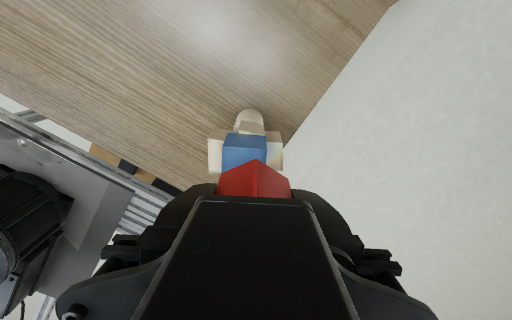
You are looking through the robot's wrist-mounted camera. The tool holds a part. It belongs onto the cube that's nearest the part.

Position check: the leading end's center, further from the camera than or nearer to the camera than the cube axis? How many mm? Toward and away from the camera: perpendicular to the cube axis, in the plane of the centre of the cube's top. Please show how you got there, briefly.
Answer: Leading end at (253, 193), cube at (243, 168)
Gap along the axis ≈ 24.5 mm
Pushed straight on, it lands at (253, 174)
Its miss has a component of 4.7 px further from the camera
Scale that way ≈ 1.31 px/mm
Offset = 4.7 / 1.31 = 3.6 mm
Answer: Further, 3.6 mm

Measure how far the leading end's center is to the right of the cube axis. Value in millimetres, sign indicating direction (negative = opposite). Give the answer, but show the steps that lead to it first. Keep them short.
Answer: Leading end at (253, 193), cube at (243, 168)
Gap along the axis ≈ 24.5 mm
Pushed straight on, it lands at (253, 174)
Its miss has a component of 11.0 px to the right
Scale that way ≈ 1.47 px/mm
Offset = 11.0 / 1.47 = 7.5 mm
Answer: 7.5
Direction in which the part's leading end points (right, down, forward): [0.01, -0.39, 0.92]
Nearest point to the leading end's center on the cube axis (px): (240, 186)
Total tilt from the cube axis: 1 degree
